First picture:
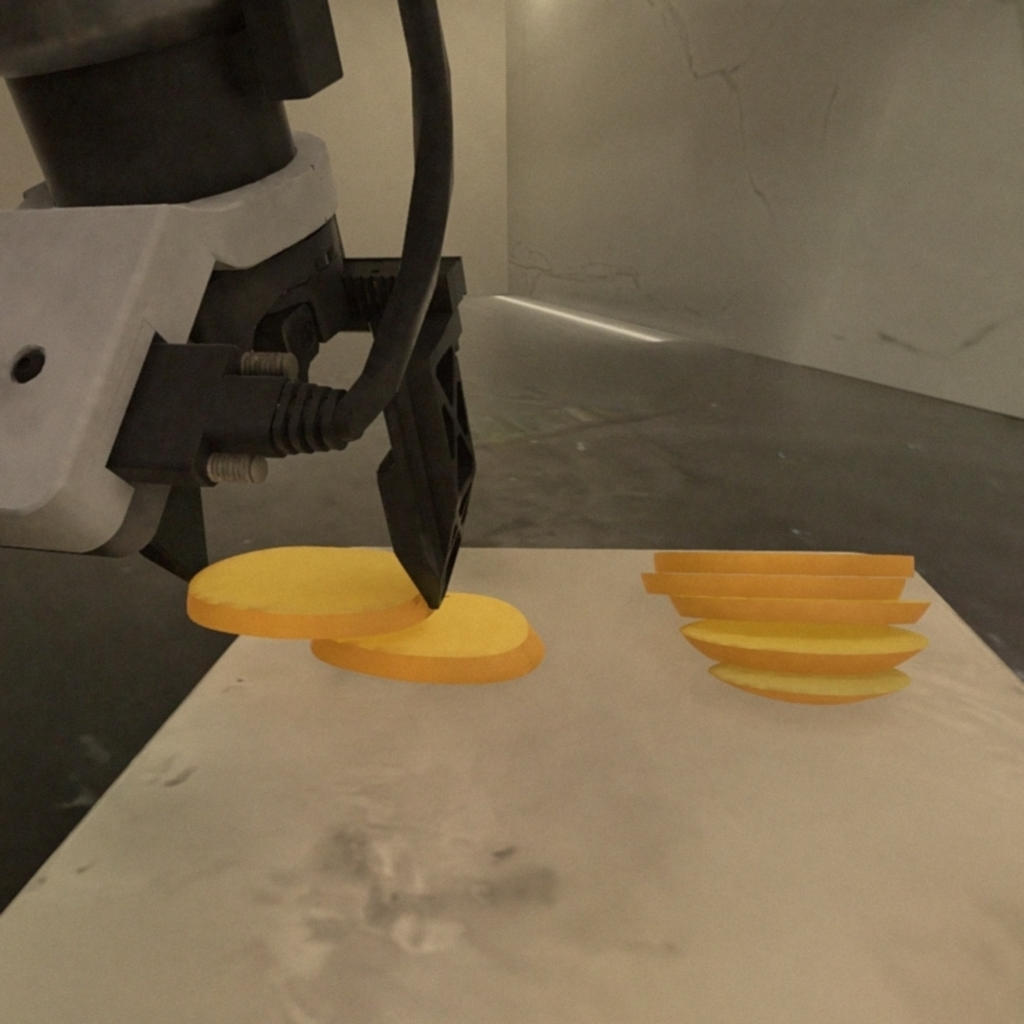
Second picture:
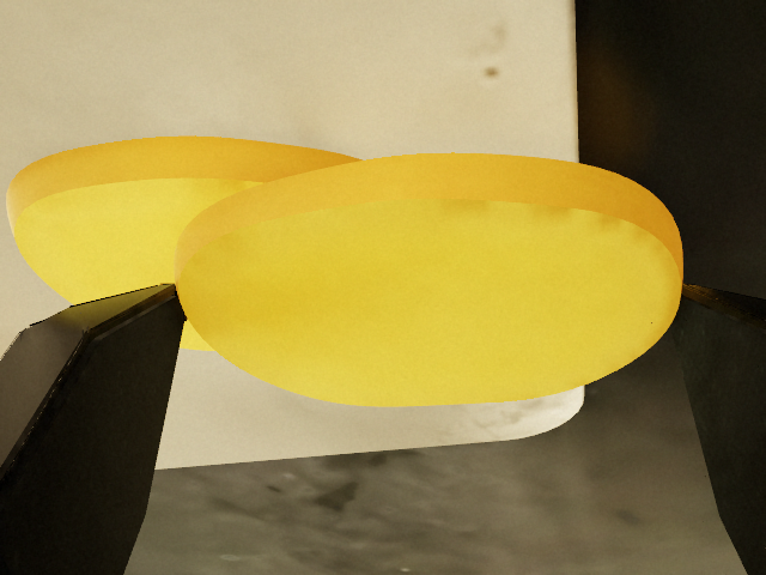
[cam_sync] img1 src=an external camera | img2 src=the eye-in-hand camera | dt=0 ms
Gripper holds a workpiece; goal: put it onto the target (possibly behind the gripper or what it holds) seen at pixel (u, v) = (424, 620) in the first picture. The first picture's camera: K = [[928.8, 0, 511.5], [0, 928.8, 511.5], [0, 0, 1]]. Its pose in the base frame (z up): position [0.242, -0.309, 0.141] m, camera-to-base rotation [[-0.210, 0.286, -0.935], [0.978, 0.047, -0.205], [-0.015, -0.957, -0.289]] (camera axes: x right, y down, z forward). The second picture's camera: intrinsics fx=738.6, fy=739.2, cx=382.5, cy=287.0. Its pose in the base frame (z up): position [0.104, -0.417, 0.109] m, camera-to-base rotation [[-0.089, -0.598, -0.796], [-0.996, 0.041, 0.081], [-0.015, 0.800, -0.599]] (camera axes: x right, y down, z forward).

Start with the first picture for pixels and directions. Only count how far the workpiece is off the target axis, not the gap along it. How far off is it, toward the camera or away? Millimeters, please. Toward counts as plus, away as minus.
-9.6 mm

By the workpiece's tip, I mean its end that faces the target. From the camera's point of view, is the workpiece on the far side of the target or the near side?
The far side

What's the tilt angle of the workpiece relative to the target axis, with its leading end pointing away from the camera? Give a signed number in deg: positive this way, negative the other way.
1

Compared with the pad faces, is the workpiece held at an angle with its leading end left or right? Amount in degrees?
0 deg
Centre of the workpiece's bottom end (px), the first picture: (315, 598)
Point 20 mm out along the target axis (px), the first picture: (420, 552)
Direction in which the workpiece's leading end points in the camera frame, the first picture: [0.03, 0.95, 0.31]
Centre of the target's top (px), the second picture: (228, 277)
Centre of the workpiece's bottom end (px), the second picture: (426, 287)
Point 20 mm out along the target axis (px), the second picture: (208, 390)
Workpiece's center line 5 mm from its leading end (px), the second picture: (428, 315)
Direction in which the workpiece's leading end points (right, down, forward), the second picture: [0.00, -0.78, 0.62]
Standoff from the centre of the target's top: 5.2 mm
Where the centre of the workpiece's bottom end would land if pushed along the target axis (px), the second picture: (426, 260)
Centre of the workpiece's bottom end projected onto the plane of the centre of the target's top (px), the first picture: (316, 615)
